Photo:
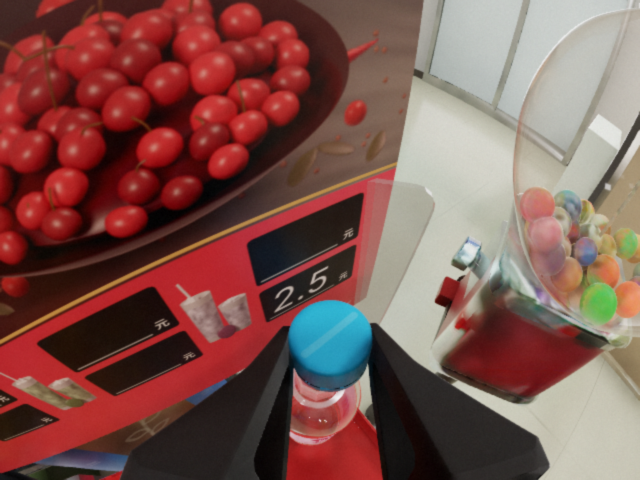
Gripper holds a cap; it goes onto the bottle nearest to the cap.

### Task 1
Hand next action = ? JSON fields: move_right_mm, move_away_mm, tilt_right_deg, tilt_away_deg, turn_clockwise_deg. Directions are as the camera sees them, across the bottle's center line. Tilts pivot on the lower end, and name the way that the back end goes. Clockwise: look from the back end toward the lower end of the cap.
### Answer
{"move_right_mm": -3.2, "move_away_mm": 2.4, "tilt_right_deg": 5, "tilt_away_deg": -1, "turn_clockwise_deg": 0}
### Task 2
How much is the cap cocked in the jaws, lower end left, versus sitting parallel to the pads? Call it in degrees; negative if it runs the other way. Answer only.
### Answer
0
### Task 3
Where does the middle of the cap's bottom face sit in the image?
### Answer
(330, 355)
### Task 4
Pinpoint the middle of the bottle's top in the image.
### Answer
(319, 370)
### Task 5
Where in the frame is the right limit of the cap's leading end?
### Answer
(367, 361)
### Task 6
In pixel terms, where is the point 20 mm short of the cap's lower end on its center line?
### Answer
(330, 334)
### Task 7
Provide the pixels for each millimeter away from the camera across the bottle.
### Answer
1.9
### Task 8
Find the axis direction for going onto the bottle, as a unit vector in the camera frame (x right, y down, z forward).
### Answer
[-0.05, 0.65, 0.76]
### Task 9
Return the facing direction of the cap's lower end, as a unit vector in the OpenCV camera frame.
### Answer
[0.03, 0.68, 0.74]
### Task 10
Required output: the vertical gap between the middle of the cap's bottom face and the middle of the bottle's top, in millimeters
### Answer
31.9 mm
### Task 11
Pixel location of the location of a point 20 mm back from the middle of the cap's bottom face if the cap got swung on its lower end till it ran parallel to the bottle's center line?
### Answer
(335, 336)
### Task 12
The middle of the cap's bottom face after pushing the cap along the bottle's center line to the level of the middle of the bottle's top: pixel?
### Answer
(324, 376)
